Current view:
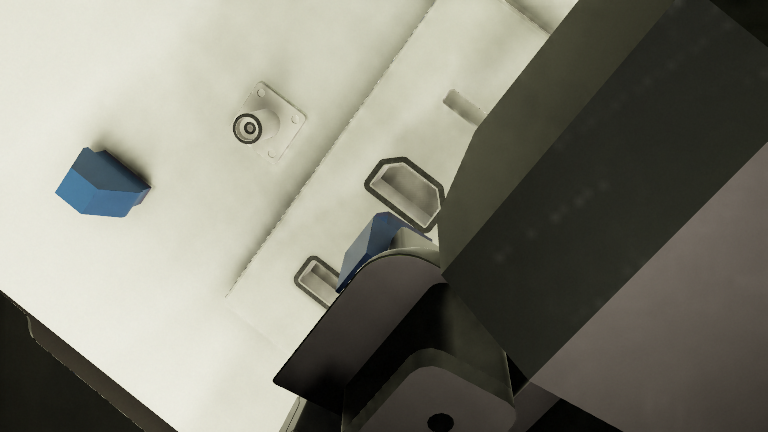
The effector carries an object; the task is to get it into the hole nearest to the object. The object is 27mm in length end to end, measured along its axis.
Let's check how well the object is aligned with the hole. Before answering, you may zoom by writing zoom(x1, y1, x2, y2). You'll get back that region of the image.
zoom(320, 130, 520, 330)
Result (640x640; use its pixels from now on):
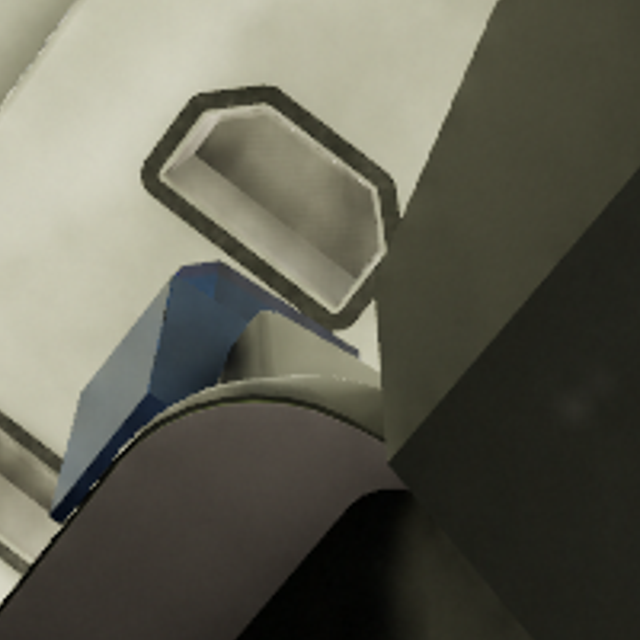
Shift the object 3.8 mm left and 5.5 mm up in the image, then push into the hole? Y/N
No. Swing the object's tail end 6 deg left and 16 deg up in the image, pivoting on its leading end. Then make that move, and slide it straight in.
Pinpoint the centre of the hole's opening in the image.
(283, 197)
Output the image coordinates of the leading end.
(260, 343)
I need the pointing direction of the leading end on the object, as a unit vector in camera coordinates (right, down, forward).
[0.10, -0.46, 0.88]
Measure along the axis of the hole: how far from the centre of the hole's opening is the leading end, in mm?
Hard to tell when looking along the axis: roughly 15 to 39 mm. A look from the side would settle it.
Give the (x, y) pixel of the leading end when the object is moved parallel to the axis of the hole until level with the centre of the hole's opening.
(327, 262)
